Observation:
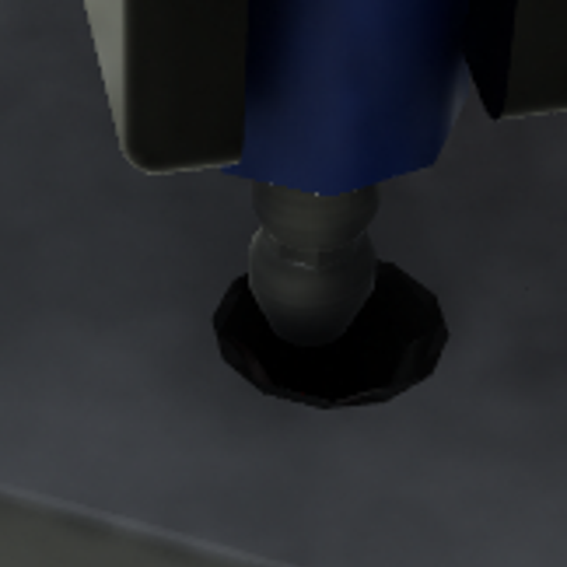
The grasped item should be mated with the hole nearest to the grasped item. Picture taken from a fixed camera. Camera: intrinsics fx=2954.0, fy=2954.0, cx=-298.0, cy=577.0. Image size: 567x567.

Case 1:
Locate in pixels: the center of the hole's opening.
(329, 327)
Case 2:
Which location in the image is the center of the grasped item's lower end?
(308, 323)
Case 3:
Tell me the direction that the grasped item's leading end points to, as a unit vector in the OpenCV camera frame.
[0.11, 0.67, 0.74]
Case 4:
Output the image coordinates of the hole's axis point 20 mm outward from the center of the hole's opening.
(353, 89)
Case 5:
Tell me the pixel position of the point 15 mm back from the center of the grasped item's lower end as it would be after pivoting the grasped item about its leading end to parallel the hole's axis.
(324, 144)
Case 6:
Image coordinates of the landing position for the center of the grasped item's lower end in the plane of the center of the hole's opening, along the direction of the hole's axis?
(306, 352)
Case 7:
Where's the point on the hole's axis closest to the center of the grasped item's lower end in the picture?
(332, 298)
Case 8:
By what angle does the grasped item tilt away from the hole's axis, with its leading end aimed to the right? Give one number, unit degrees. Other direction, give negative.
1.4
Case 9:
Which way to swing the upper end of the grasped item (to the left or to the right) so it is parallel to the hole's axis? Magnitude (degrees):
1.4° right
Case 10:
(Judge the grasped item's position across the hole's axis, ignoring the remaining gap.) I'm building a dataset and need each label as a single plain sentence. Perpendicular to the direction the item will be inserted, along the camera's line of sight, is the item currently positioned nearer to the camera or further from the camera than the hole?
It is positioned nearer to the camera.
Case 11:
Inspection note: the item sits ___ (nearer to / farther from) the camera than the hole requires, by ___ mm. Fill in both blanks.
Nearer to, 2.6 mm
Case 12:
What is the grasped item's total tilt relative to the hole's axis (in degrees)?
1.4
